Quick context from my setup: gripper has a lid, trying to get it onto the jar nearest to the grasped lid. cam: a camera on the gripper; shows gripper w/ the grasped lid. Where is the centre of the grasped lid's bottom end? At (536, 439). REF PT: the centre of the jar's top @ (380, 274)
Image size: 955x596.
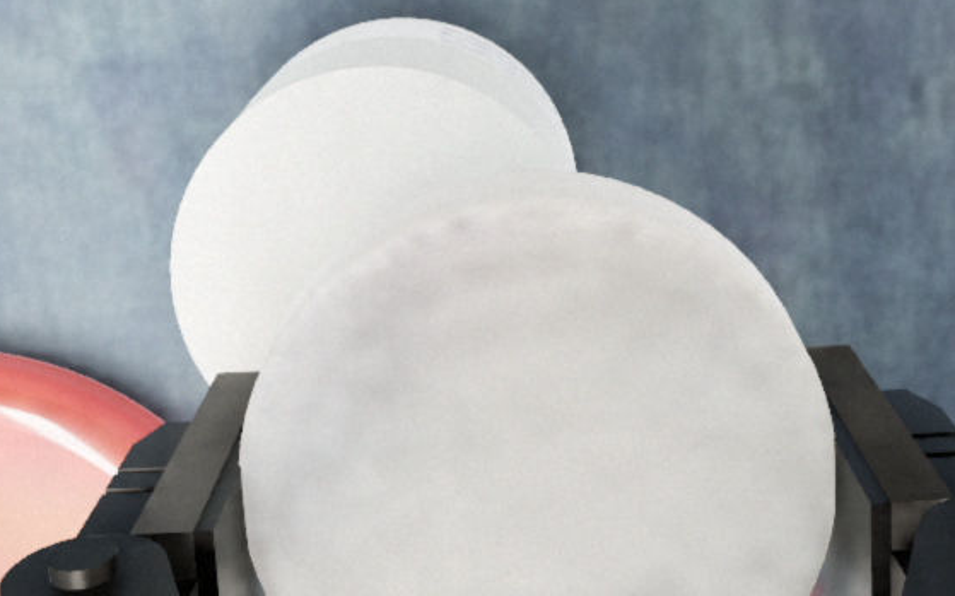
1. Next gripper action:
Move the lid 17.6 mm left and 3.7 mm to the near side. Then slide it straight on.
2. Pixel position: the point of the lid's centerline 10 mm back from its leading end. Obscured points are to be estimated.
(538, 489)
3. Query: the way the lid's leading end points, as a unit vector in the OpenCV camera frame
[0.00, -0.18, 0.98]
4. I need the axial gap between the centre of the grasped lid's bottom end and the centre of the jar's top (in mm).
33.2 mm
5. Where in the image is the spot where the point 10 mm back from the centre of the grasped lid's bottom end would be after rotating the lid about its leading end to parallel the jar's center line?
(538, 487)
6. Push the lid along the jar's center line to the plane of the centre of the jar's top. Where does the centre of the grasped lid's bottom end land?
(530, 320)
